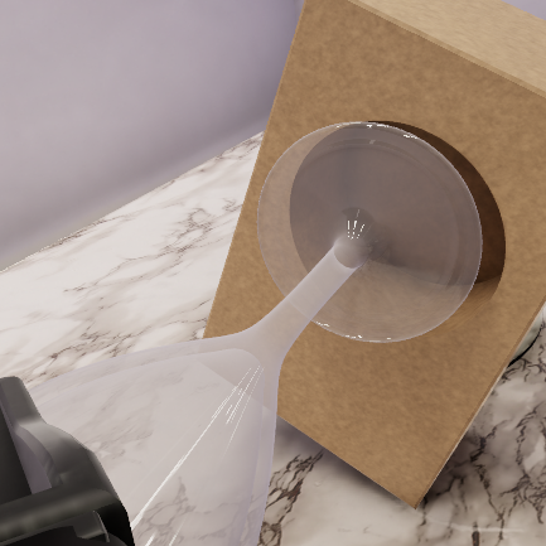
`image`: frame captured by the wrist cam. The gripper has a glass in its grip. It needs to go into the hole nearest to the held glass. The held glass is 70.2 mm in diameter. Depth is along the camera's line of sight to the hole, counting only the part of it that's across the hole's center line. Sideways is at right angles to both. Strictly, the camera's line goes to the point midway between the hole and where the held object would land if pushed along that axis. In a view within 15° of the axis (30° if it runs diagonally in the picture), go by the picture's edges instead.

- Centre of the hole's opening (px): [390, 234]
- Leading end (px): [365, 234]
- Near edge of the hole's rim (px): [470, 163]
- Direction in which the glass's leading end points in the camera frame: [0.42, -0.38, 0.82]
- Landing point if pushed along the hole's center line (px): [376, 225]

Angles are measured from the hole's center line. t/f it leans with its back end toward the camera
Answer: true

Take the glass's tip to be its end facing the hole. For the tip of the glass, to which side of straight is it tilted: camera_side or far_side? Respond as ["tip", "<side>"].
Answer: ["tip", "far_side"]
